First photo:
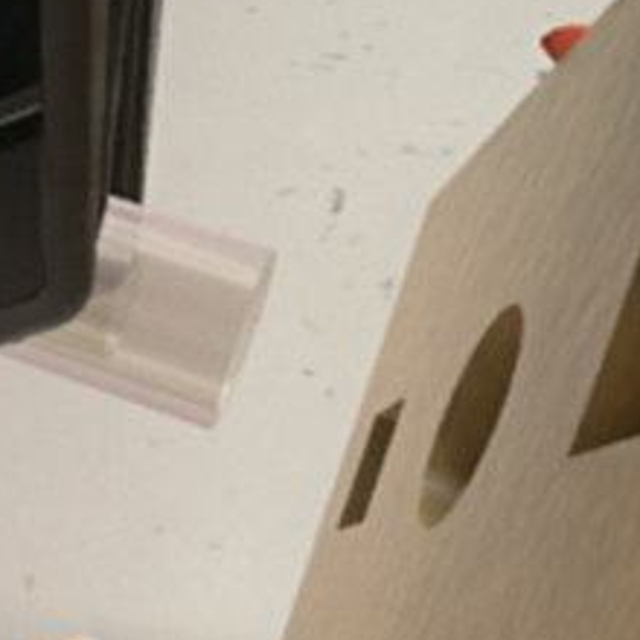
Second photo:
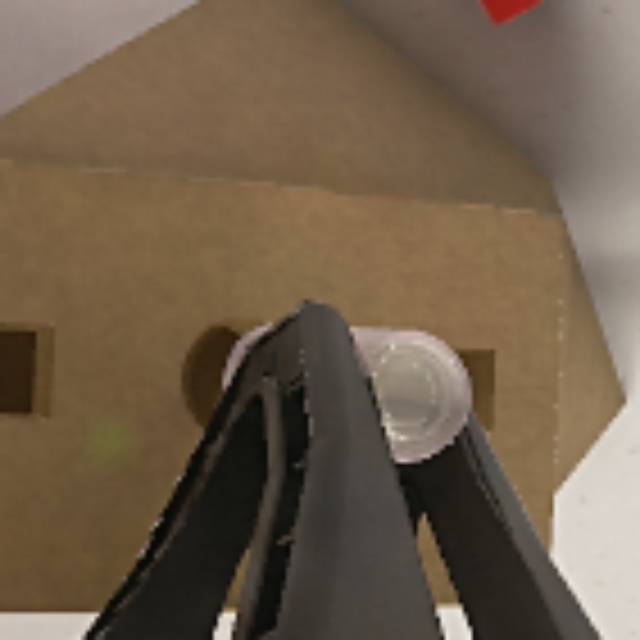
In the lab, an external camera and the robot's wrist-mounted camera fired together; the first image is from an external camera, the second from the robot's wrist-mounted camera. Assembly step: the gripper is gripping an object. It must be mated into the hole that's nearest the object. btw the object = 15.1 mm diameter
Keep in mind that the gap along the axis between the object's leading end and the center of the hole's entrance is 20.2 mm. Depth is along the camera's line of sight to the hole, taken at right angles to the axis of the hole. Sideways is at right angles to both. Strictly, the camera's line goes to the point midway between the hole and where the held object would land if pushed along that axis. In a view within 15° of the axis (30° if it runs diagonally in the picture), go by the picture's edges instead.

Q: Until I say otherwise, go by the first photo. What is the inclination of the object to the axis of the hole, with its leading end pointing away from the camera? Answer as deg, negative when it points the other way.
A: -8.7

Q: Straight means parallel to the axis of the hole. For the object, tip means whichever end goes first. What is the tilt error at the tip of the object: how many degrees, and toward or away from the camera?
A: 8.7° toward the camera

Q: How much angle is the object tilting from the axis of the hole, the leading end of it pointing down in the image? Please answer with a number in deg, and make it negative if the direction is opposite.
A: 1.0

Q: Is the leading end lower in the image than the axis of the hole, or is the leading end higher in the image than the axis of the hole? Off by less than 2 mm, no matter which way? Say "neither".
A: neither
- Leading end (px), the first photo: (243, 342)
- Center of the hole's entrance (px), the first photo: (467, 419)
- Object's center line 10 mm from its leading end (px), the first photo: (131, 304)
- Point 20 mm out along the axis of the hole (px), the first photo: (243, 347)
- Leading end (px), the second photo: (274, 379)
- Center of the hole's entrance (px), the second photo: (243, 380)
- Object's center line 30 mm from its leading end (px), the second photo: (387, 393)
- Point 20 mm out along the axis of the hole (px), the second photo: (285, 380)
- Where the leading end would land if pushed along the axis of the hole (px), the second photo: (233, 380)
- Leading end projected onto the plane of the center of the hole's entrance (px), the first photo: (473, 416)
